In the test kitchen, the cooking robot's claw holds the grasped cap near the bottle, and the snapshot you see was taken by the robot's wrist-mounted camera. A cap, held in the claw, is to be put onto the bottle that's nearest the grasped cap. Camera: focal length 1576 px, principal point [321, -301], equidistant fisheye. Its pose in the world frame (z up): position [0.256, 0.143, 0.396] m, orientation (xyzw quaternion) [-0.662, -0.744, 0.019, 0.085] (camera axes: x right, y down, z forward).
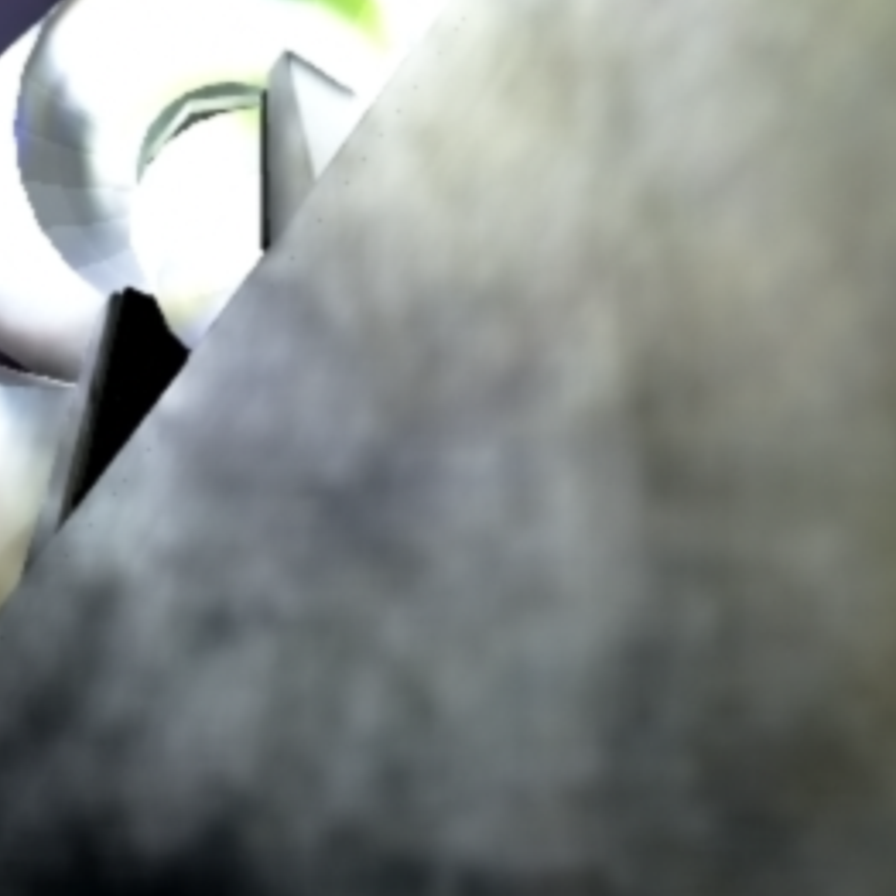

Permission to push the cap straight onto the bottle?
No. Swing the cap's rear end 11 degrees left and 20 degrees up in the image, pivoting on its leading end. Then guide it straight on.

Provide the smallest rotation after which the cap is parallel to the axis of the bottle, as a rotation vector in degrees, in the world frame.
[14, -19, 0]

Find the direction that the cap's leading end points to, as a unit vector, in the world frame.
[-0.33, -0.23, -0.92]

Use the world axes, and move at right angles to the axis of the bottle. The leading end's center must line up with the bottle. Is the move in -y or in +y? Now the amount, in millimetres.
0.3 mm -y
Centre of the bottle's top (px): [234, 190]
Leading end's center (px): [241, 202]
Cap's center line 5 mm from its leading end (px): [251, 222]
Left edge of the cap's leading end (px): [129, 213]
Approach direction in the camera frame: [-0.10, 0.14, 0.98]
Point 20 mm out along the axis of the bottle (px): [242, 219]
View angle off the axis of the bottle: 10 degrees

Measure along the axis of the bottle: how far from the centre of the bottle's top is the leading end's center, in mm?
Can't tell exactly when looking along the axis: probably 0 to 18 mm. A look from the side would help.
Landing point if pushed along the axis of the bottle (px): [237, 187]
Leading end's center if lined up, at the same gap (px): [239, 205]
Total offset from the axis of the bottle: 0.5 mm
